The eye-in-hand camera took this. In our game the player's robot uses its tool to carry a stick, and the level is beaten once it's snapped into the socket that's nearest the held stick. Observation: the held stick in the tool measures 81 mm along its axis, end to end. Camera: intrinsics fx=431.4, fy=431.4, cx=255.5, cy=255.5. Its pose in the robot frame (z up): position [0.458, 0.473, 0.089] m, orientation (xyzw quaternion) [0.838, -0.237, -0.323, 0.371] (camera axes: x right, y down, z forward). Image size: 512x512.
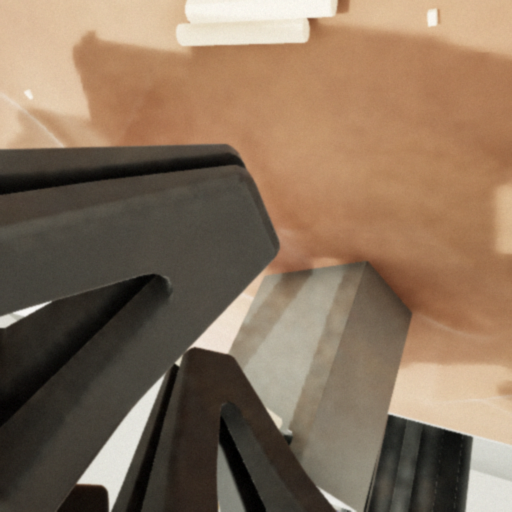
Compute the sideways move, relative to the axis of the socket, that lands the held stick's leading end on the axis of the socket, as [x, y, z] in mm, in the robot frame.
[-0.9, 0.0, 1.9]
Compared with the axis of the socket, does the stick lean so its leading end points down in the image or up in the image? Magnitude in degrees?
1° down
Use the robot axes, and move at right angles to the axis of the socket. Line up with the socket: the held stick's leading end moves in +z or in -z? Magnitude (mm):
1.9 mm +z
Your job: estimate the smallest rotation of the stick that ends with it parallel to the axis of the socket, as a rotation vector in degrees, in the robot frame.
[4, 0, -11]
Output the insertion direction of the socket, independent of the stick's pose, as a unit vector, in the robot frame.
[0.00, -1.00, 0.00]
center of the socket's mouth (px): (282, 440)
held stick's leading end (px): (276, 425)
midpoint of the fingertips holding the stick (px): (201, 356)
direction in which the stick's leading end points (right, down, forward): [0.72, 0.63, 0.29]
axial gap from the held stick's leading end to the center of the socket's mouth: 5.1 mm
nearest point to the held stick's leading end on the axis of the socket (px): (271, 432)
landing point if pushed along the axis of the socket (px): (287, 433)
